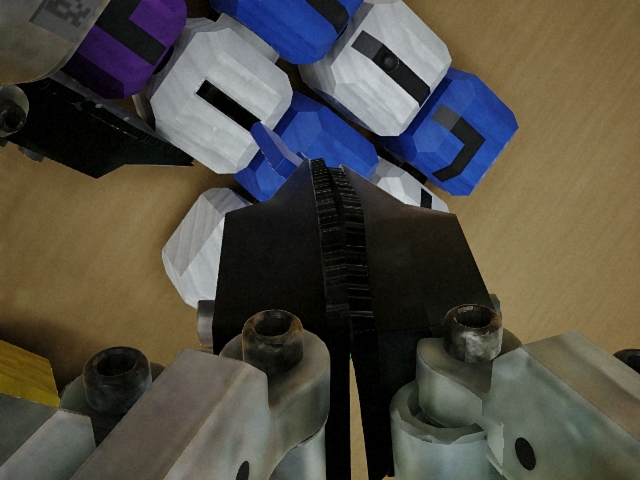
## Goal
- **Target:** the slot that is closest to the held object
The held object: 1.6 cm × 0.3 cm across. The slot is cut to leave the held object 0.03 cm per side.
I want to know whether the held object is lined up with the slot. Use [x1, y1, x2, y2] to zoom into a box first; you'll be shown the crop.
[160, 40, 340, 220]
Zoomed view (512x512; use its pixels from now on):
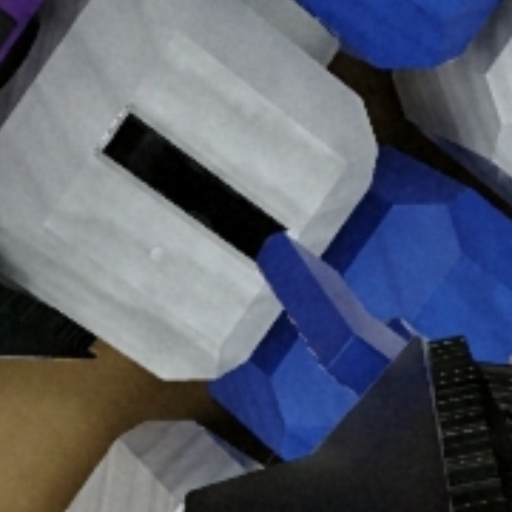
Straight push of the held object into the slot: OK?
No. Tilt the held object's back end 8° right and 4° up in the image, pivoting on its leading end. Shift the held object 1.0 mm left and 1.2 mm up in the image. Then slide it straight in.
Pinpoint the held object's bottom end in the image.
(343, 296)
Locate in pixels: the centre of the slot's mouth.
(199, 192)
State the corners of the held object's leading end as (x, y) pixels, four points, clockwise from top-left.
(271, 223), (430, 342), (412, 365), (252, 247)
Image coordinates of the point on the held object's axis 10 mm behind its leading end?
(381, 348)
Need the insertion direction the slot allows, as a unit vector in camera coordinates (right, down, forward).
[-0.43, -0.37, 0.83]
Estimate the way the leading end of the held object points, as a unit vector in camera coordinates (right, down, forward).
[-0.29, -0.45, 0.84]
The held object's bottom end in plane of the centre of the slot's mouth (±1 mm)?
No
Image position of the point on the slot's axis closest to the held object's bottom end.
(330, 281)
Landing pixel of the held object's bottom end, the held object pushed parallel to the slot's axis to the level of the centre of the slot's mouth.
(211, 205)
